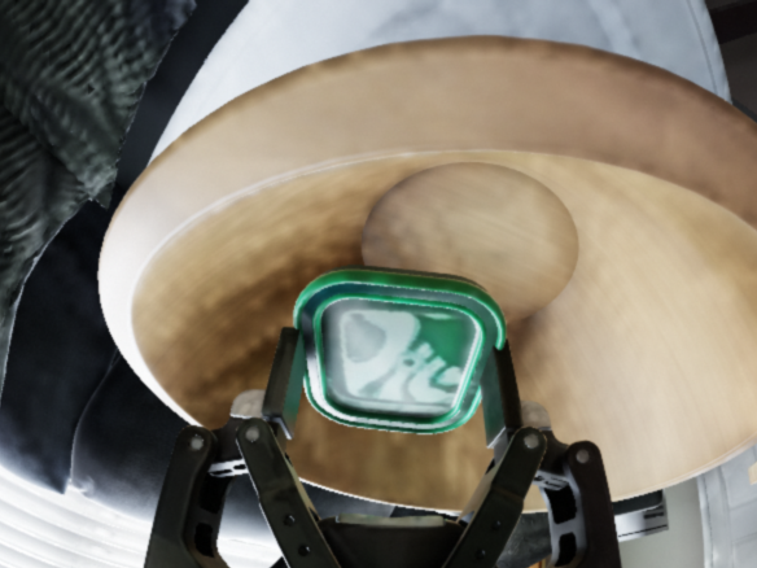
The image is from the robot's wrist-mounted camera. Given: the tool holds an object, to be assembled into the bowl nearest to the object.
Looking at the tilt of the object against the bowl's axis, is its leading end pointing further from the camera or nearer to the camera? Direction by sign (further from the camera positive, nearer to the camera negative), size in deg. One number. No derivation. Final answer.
+12
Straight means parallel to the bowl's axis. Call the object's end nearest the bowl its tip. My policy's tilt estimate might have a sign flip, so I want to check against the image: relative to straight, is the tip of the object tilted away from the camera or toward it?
The tip is tilted away from the camera.
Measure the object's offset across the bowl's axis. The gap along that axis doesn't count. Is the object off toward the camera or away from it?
toward
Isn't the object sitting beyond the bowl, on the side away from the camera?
No
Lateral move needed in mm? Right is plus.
29 mm
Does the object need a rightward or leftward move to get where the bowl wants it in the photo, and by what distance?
Rightward, 29 mm
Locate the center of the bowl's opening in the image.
(459, 369)
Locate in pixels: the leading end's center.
(396, 357)
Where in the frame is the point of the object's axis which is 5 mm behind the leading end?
(395, 366)
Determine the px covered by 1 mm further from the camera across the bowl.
1.0
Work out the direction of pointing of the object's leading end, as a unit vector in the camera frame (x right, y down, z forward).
[0.11, -0.65, 0.75]
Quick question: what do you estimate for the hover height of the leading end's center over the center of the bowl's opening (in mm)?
14 mm
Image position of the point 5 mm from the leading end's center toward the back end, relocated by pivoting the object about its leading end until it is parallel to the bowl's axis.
(395, 367)
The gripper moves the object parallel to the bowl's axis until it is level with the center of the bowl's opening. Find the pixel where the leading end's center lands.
(398, 330)
